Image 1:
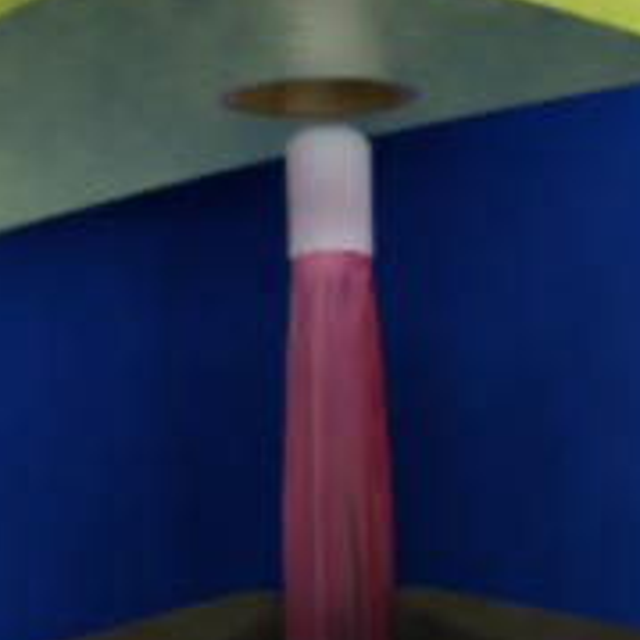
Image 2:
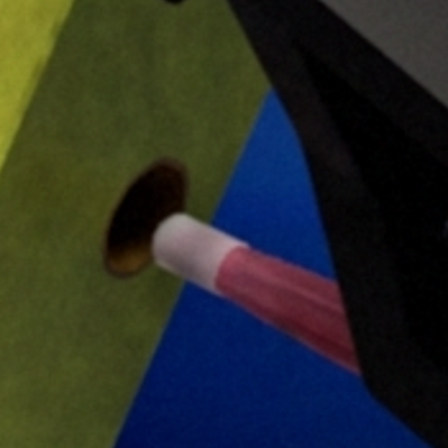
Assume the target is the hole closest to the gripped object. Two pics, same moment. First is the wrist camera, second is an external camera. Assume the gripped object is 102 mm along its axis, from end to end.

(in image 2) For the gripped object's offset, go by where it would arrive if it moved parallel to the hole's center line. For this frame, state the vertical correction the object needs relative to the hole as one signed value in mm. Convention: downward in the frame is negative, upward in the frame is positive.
+1 mm
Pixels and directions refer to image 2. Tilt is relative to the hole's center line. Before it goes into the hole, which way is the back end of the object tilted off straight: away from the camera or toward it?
The back end is tilted 4° toward the camera.
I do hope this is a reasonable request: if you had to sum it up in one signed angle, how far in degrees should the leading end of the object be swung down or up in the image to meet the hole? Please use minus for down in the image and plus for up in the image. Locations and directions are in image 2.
+2°
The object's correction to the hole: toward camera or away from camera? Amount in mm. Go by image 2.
Toward camera, 2 mm.
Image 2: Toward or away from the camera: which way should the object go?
Toward the camera
